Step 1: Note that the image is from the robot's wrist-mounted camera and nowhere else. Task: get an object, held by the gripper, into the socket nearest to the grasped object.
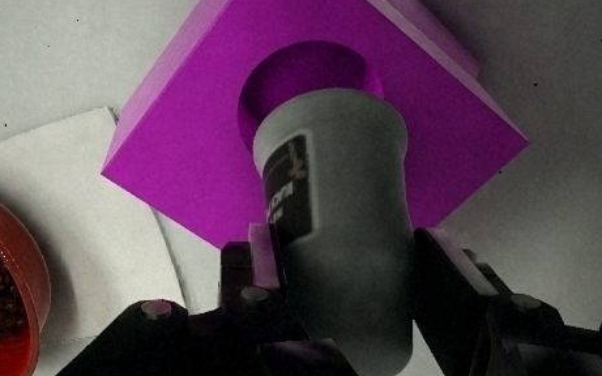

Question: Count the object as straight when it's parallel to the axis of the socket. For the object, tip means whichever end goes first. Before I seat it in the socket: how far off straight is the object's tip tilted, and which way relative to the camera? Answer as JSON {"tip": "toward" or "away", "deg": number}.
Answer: {"tip": "toward", "deg": 20}

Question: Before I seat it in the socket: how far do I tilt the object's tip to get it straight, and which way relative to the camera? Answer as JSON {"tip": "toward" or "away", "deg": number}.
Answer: {"tip": "away", "deg": 20}

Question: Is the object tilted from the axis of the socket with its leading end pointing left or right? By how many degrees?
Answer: 7° right

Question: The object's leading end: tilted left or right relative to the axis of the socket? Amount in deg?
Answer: 7° right

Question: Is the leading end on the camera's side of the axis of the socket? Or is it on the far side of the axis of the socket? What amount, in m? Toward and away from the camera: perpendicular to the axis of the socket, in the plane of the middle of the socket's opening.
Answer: 0.000 m
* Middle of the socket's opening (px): x=310, y=113
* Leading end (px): x=328, y=144
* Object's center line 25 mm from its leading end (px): x=335, y=211
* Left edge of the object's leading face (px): x=255, y=158
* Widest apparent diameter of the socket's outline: 149 px
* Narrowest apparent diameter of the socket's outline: 135 px
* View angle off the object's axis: 47°
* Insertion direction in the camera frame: [0.02, -0.57, 0.82]
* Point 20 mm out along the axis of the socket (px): x=316, y=140
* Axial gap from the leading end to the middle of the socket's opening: 0.025 m
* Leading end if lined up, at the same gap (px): x=318, y=147
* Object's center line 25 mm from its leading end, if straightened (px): x=340, y=185
